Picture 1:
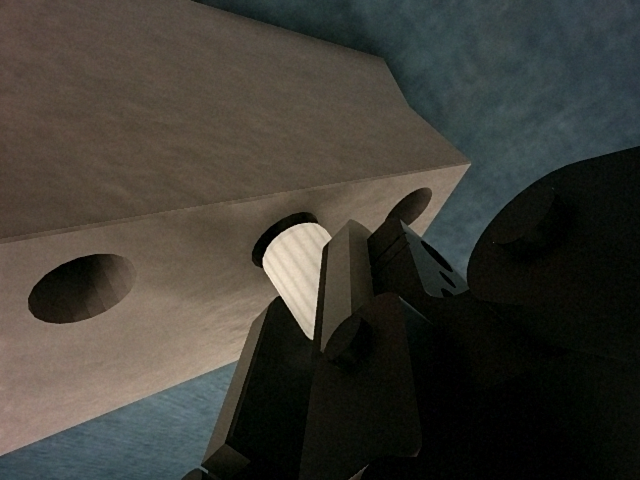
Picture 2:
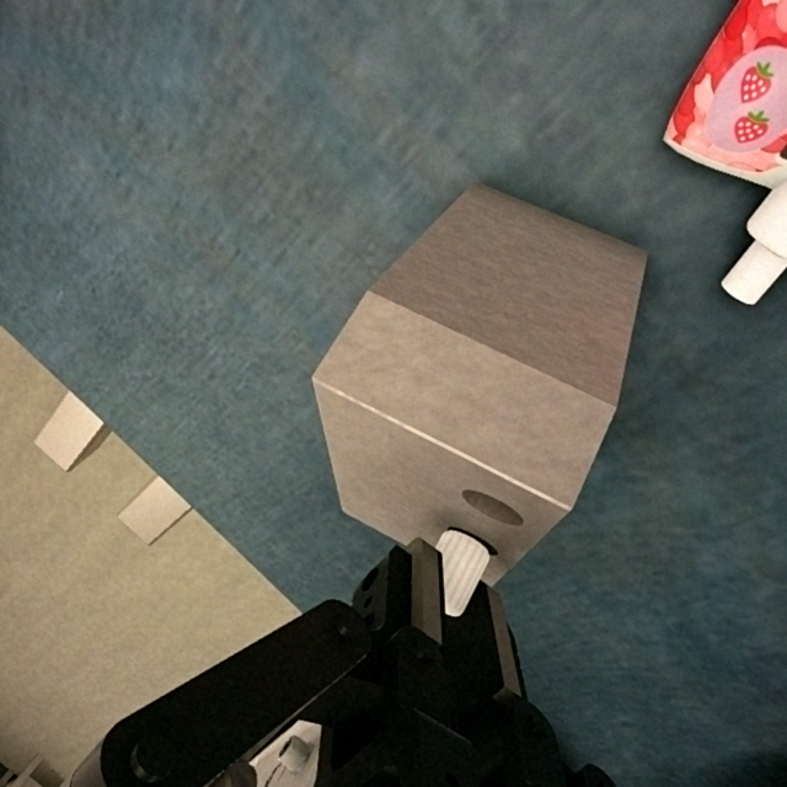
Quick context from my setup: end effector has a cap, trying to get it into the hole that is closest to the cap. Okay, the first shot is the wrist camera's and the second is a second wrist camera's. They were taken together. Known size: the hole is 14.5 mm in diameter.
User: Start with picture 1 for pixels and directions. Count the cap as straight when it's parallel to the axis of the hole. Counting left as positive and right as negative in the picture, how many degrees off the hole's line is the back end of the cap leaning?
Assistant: 2°

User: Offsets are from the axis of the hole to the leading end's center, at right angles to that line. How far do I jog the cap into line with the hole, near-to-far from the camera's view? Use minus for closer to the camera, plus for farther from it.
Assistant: -1.6 mm

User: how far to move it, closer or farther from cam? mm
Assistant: closer, 1.6 mm

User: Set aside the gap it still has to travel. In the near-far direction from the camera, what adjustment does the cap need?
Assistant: Move it nearer the camera.
